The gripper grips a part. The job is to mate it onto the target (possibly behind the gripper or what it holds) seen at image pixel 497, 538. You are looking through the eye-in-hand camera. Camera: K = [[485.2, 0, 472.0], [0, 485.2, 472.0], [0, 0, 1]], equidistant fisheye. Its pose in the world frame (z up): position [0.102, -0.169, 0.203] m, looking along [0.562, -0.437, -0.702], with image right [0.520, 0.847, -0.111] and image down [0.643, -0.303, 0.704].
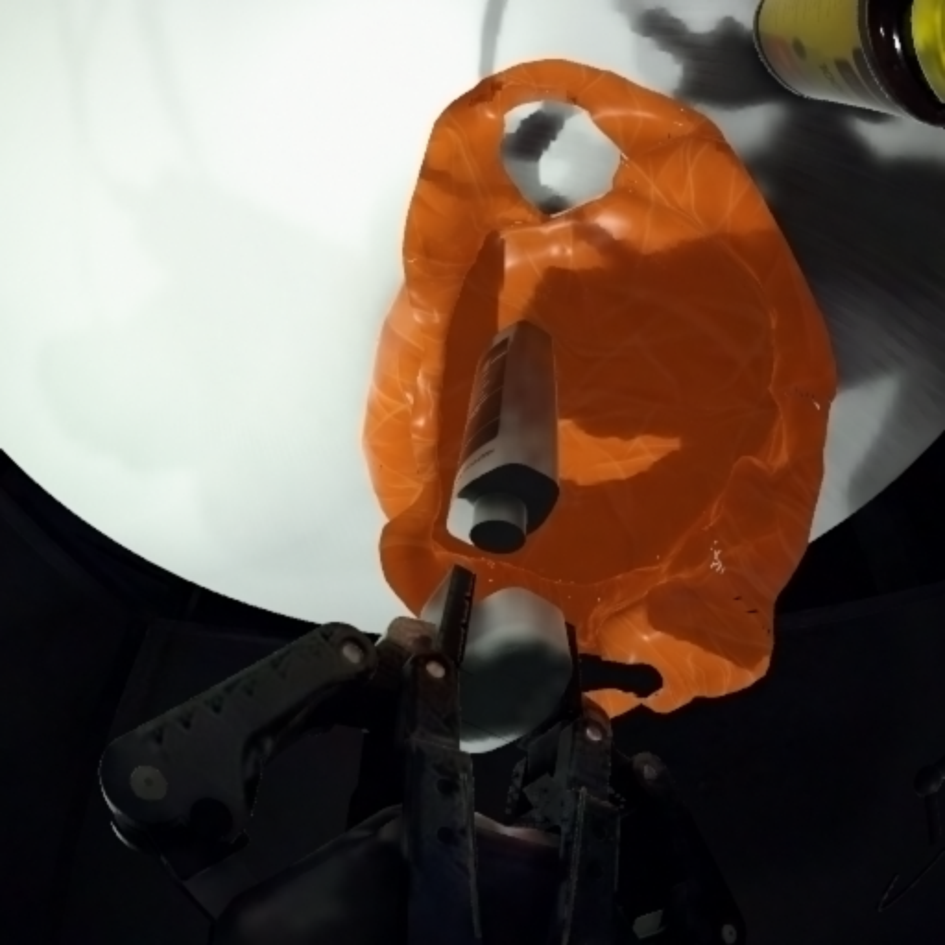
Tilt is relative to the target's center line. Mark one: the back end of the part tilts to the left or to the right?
right
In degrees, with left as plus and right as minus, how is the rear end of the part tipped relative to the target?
-3°
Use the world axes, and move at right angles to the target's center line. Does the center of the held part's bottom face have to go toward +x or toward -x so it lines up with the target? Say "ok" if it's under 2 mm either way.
-x
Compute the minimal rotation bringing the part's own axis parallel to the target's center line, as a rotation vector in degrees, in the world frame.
[16, 21, 0]
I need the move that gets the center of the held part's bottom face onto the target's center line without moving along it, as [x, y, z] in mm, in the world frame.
[-5.8, 0.7, 0.0]
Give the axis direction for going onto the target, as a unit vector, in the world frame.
[0.00, 0.00, -1.00]
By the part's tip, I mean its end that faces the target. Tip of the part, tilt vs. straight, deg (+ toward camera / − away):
-26°
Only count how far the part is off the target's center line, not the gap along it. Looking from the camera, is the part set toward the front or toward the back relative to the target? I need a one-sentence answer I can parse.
It is set toward the back.
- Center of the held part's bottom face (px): (494, 651)
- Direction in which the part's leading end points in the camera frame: [0.05, -0.32, 0.94]
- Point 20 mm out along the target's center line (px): (491, 591)
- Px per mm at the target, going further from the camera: 1.9
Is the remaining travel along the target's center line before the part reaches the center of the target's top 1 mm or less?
No
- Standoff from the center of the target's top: 0.0368 m
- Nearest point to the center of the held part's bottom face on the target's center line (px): (486, 643)
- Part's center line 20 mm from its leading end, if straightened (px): (487, 717)
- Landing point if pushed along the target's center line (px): (504, 548)
